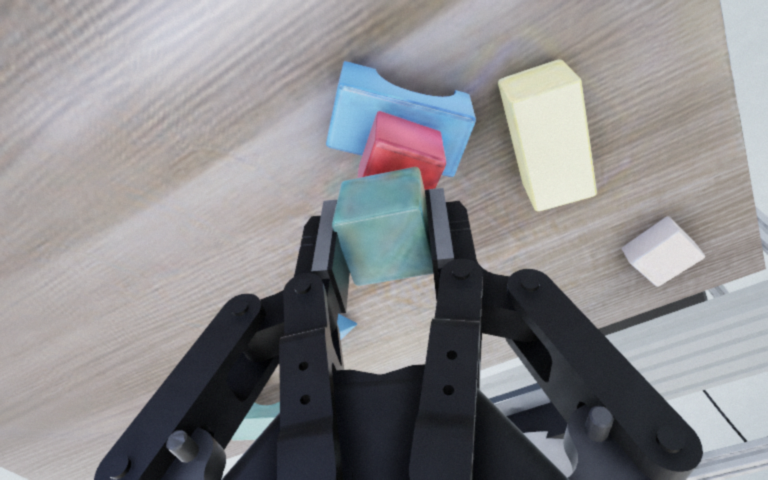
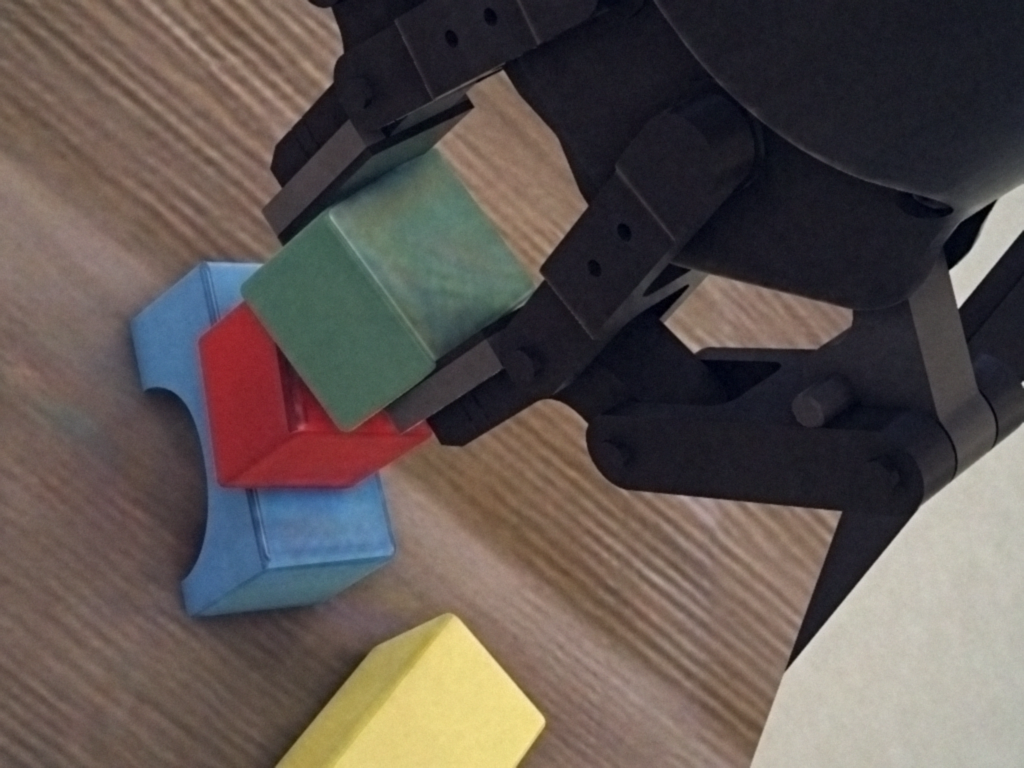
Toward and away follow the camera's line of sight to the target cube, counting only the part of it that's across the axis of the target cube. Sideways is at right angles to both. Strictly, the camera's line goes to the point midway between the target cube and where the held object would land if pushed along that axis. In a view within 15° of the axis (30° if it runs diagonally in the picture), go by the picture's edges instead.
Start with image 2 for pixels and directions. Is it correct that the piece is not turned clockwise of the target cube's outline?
Yes

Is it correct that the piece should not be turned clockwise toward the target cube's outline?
No

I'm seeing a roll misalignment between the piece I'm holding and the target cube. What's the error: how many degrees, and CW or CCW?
33° CCW

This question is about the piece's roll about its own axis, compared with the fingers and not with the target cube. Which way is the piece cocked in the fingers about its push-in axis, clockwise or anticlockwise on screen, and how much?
anticlockwise, 6°

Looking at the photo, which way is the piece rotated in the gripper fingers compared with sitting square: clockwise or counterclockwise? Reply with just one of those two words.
counterclockwise

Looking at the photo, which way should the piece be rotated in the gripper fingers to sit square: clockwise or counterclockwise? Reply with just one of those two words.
clockwise

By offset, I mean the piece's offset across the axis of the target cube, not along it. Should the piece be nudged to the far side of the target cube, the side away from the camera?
Yes

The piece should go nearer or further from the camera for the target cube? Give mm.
Further, 4.6 mm.

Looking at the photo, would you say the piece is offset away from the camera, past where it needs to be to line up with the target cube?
No

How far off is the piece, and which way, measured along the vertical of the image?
5.7 mm toward the top
